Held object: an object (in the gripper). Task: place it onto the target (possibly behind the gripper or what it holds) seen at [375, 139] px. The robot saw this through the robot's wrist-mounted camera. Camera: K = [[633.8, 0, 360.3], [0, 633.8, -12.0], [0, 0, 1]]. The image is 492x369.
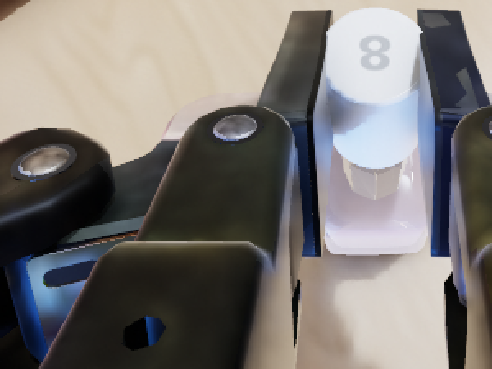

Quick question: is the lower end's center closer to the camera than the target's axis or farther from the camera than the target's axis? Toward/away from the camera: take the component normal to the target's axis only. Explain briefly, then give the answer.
Lower end at (375, 122), target at (375, 139)
Gap along the axis ≈ 4.1 mm
Pushed straight on, it lands at (375, 128)
Its miss has a component of 11.2 px farther from the camera
Scale that way ≈ 5.1 px/mm
Offset = 11.2 / 5.1 = 2.2 mm
=> farther

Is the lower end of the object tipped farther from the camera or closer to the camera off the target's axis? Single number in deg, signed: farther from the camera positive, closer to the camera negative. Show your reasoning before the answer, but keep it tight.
Lower end at (375, 122)
20 mm back along its center line: (374, 74)
If it were straight, that would be at (375, 85)
The difference has a component of 11.0 px farther from the camera
At about 5.85 px/mm, that's 11.0 / 5.85 = 1.9 mm
Its tail end leans asin(1.9 / 20) = 5° that way, so its lower end points closer to the camera
=> -5

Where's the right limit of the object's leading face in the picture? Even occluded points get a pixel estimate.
(422, 123)
